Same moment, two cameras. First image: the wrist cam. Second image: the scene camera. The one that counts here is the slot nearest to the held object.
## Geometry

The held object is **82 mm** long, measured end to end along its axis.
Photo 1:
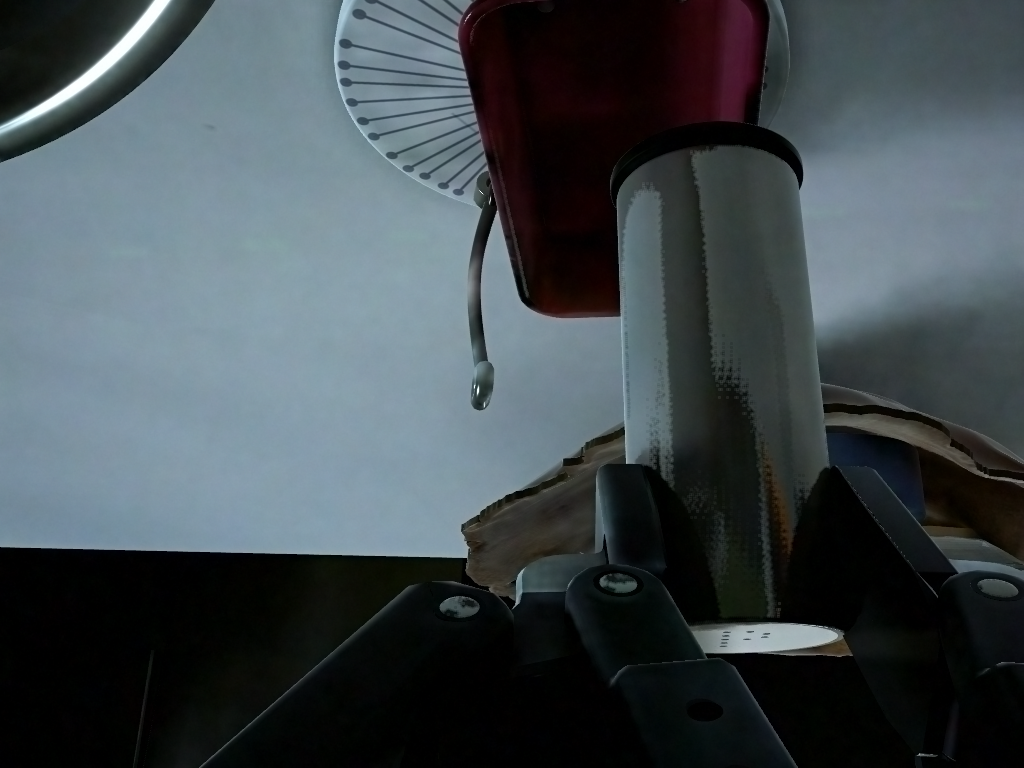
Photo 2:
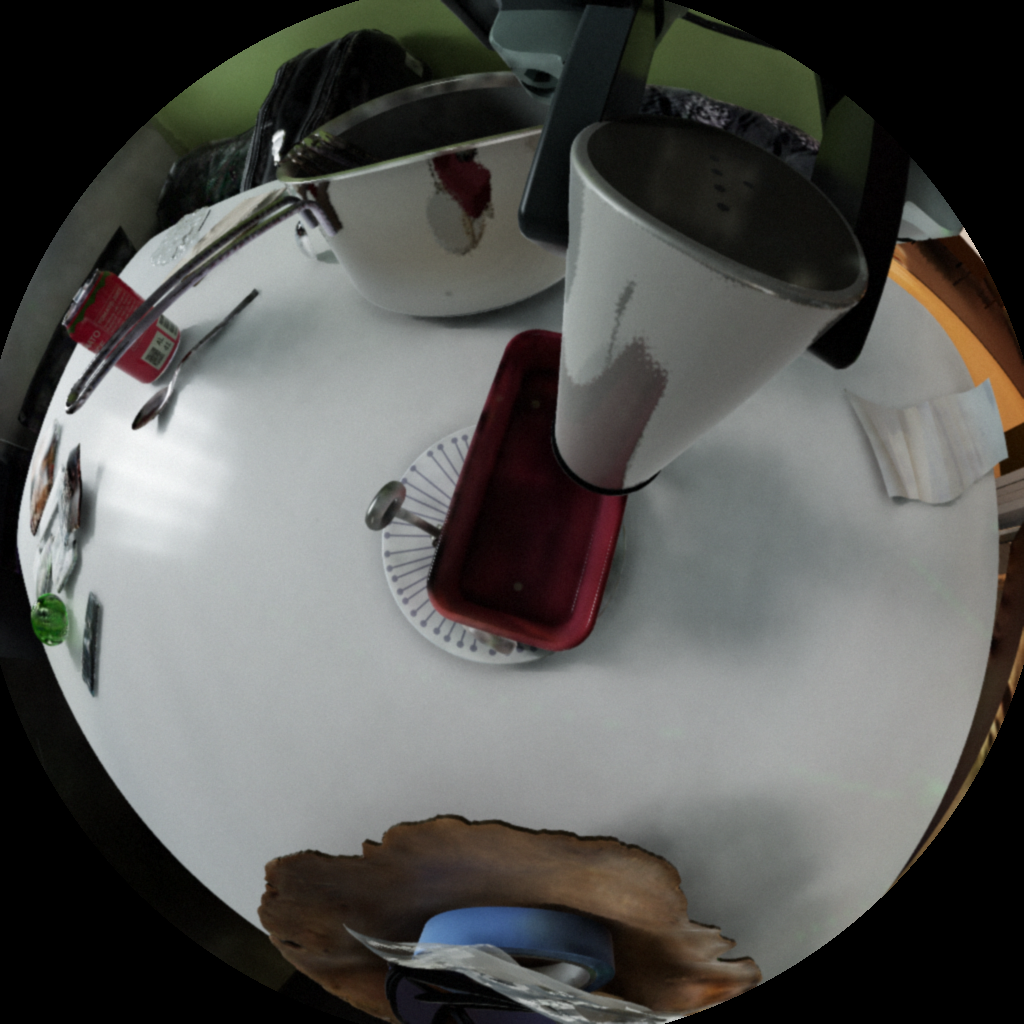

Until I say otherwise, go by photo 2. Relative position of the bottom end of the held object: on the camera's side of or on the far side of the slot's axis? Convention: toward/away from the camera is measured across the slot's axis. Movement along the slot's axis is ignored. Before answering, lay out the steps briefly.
Photo 2: leading end at [610, 437], slot at [548, 468]
Photo 1: leading end at [704, 176], slot at [621, 186]
Let g be the gap along the axis, d the offset away from photo 2's camera, and s the offset to the right in photo 2
s ≈ 15.8 mm
In photo 2 it looks 8.8 mm out along the axis: 0.32 g + 0.92 d - 0.22 s = 8.8
In photo 1 it looks -1.6 mm out along the axis: 0.8 g - 0.6 d - 0.04 s = -1.6
Solving: g = 7.0 mm, d = 10.9 mm
Final answer: Far side
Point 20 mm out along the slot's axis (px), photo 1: [620, 274]
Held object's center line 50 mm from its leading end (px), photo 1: [723, 439]
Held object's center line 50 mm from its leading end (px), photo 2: [660, 341]
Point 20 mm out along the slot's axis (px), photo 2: [547, 442]
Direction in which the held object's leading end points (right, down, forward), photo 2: [0.08, 0.12, 0.99]
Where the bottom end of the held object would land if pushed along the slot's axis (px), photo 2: [606, 446]
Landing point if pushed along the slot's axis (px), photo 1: [703, 145]
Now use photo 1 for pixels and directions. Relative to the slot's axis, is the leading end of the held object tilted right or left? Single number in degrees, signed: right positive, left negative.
-2
